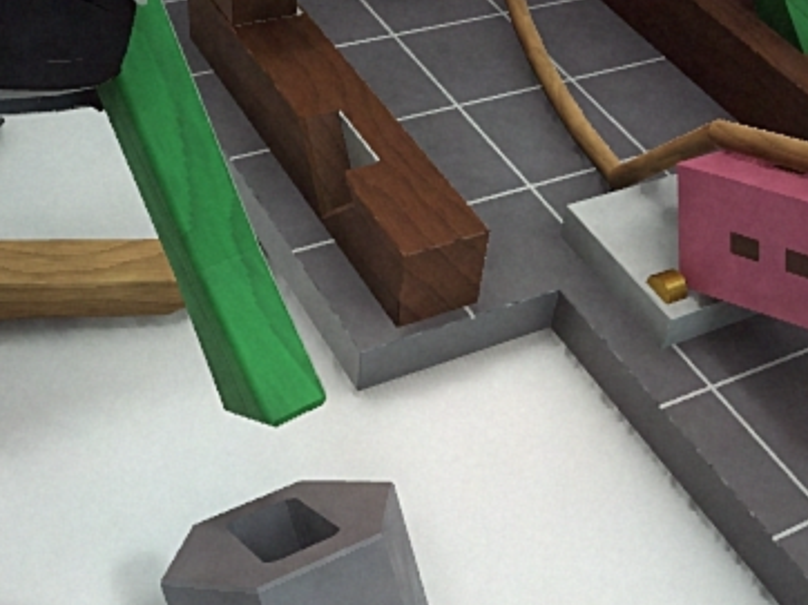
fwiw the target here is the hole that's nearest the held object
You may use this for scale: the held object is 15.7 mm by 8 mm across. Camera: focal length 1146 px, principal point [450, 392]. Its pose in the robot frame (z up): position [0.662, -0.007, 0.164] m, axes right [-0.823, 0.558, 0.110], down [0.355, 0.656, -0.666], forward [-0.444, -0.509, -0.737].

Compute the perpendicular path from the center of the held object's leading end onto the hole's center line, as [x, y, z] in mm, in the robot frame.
[2.2, -4.3, -3.2]

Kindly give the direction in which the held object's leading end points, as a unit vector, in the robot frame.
[-0.07, 0.63, -0.77]

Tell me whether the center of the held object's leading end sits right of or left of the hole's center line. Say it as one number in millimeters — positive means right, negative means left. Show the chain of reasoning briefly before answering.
Leading end at [277, 409], hole at [281, 528]
Gap along the axis ≈ 15.9 mm
Pushed straight in, it lands at [314, 531]
Its miss has a component of 31.3 px right
Scale that way ≈ 8.31 px/mm
Offset = 31.3 / 8.31 = 3.8 mm
Final answer: 3.8

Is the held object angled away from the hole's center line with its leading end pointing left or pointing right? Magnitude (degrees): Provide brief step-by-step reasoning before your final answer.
Leading end at [277, 409]
30 mm back along its center line: [175, 161]
If it were straight, that would be at [198, 155]
The difference has a component of 23.4 px left
At about 9.32 px/mm, that's 23.4 / 9.32 = 2.5 mm
Its rear end leans asin(2.5 / 30) = 5° that way, so its leading end points right
Final answer: Right, 5 degrees

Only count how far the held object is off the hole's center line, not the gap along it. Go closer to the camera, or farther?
Farther.

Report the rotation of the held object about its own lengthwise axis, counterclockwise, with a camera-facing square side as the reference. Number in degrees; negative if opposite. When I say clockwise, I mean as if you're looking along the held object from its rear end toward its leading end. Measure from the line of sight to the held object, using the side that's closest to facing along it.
17

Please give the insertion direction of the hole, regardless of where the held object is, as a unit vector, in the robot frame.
[0.00, 0.59, -0.81]

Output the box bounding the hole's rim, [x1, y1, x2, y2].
[222, 496, 344, 565]

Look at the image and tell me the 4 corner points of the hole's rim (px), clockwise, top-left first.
[222, 525], [293, 496], [344, 531], [266, 565]

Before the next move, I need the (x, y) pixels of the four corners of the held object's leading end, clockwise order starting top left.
[225, 416], [282, 389], [333, 401], [270, 432]

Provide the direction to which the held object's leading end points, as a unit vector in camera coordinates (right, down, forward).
[0.33, 0.90, 0.28]

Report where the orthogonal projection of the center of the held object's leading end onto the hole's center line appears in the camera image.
[243, 409]
